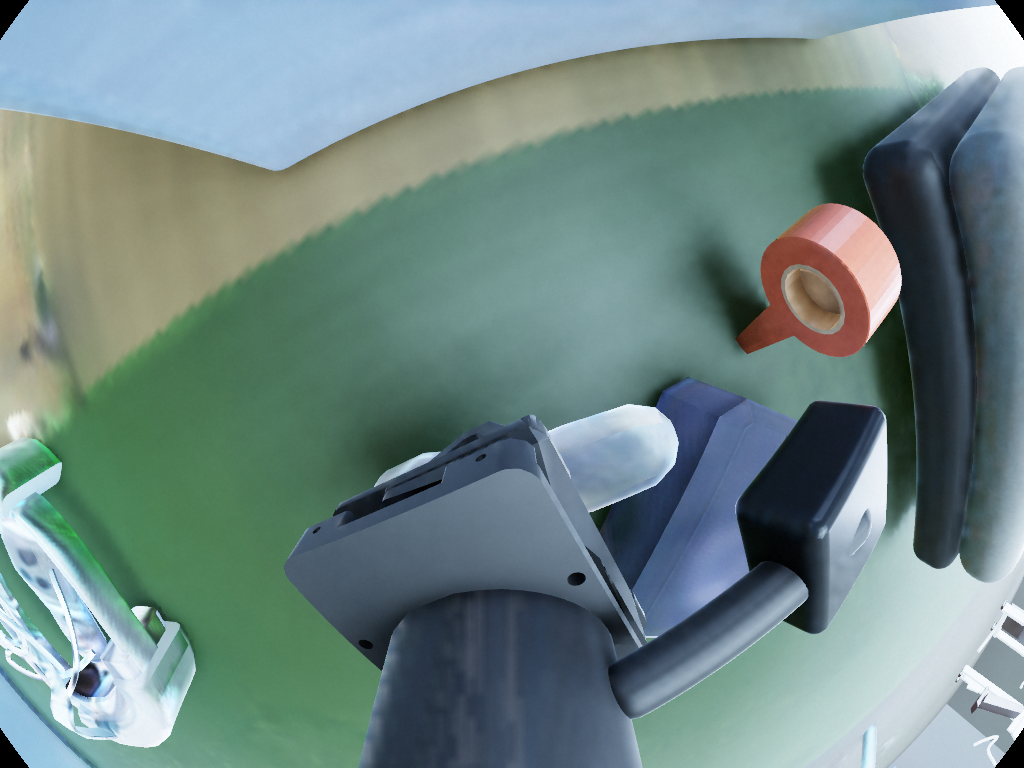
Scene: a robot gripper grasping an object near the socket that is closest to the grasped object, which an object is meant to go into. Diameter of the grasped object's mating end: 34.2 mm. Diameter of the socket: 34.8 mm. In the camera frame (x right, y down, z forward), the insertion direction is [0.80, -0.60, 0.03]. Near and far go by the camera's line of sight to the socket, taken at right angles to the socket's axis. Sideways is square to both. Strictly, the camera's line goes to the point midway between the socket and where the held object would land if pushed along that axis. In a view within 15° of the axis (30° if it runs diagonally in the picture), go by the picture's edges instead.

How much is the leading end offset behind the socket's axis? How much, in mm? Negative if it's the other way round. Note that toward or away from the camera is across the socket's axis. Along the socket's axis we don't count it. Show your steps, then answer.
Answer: Leading end at (674, 432), socket at (812, 300)
Gap along the axis ≈ 101.3 mm
Pushed straight in, it lands at (817, 296)
Its miss has a component of 6.4 px toward the viewer
Scale that way ≈ 1.27 px/mm
Offset = 6.4 / 1.27 = 5.0 mm
=> -5.0

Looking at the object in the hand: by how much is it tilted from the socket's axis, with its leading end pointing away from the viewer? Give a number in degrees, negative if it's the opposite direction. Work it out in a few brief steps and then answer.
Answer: If it were straight, the object would be seen about 75° from end-on
It's seen about 84° from end-on
Its tail end leans 84 - 75 = 9° away from the viewer, so its leading end points toward the viewer
=> -9
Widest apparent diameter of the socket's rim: 71 px
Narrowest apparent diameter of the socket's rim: 43 px
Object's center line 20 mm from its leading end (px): (627, 449)
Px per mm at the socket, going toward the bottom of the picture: 2.0
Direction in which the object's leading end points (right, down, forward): [0.91, -0.35, -0.20]
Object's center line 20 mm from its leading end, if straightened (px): (636, 463)
